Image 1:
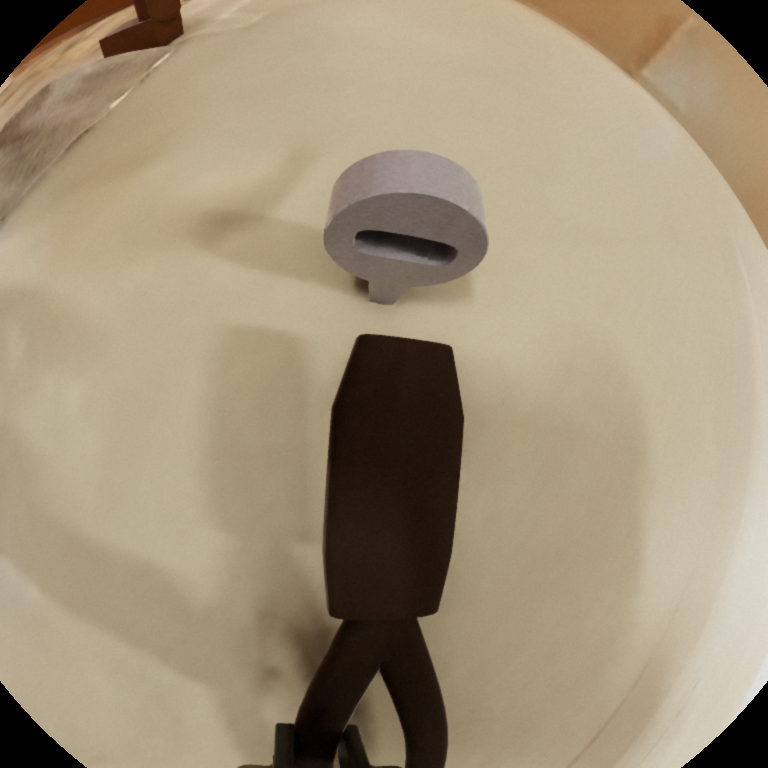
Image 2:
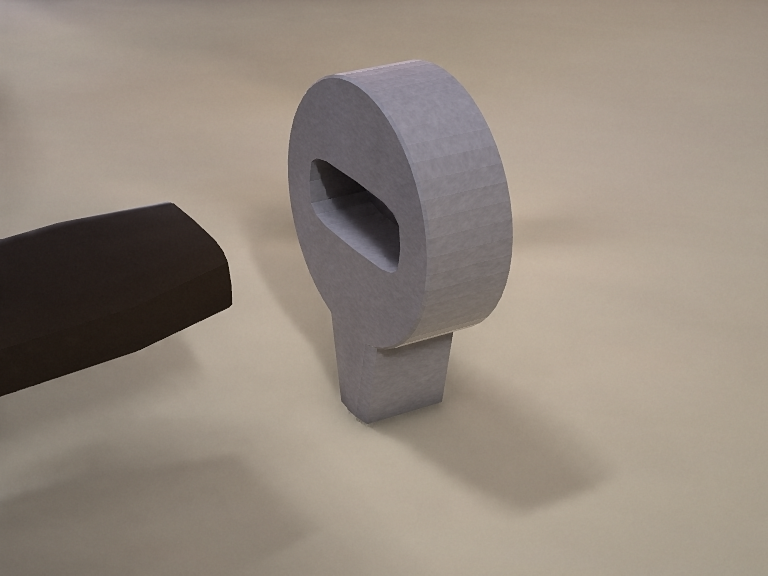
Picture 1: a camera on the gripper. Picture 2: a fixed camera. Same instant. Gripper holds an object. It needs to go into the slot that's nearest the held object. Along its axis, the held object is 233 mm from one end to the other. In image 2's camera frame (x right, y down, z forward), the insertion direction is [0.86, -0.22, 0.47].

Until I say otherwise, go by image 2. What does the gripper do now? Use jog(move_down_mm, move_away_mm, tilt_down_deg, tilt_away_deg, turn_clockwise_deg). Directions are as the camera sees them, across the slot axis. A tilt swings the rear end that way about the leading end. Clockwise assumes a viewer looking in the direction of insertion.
jog(-0.6, -0.1, -5, -1, 0)
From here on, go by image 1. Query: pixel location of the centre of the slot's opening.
[406, 248]
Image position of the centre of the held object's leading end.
[403, 342]
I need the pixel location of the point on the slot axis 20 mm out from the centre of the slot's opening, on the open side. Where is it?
[404, 302]
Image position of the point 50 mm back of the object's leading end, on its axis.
[395, 515]
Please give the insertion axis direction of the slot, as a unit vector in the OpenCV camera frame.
[0.05, -0.98, 0.21]
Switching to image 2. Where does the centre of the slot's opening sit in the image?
[353, 214]
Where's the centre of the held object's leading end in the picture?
[199, 252]
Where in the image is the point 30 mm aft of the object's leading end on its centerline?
[48, 302]
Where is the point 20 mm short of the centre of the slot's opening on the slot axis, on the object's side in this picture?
[261, 235]
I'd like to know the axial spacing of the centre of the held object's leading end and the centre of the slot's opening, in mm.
32.9 mm
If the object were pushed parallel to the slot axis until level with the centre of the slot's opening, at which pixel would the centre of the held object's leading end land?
[353, 217]
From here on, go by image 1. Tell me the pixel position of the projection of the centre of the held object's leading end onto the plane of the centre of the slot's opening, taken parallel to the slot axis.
[406, 249]
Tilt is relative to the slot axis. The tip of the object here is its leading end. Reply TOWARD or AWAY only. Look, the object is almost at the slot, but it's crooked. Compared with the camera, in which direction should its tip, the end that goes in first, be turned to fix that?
AWAY
